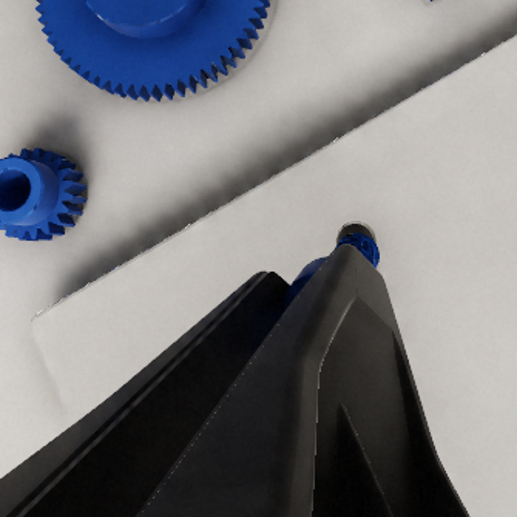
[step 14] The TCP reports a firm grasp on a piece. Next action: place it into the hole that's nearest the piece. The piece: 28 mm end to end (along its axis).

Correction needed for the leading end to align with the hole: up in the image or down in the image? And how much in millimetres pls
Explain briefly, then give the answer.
Leading end at x=358, y=253, hole at x=356, y=240
Gap along the axis ≈ 35.9 mm
Pushed straight in, it lands at x=355, y=255
Its miss has a component of 15.0 px down in the image
Scale that way ≈ 4.48 px/mm
Offset = 15.0 / 4.48 = 3.3 mm
Answer: 3.3 mm up
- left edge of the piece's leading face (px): x=336, y=252
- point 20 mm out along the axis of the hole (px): x=357, y=237
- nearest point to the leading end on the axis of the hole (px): x=358, y=235
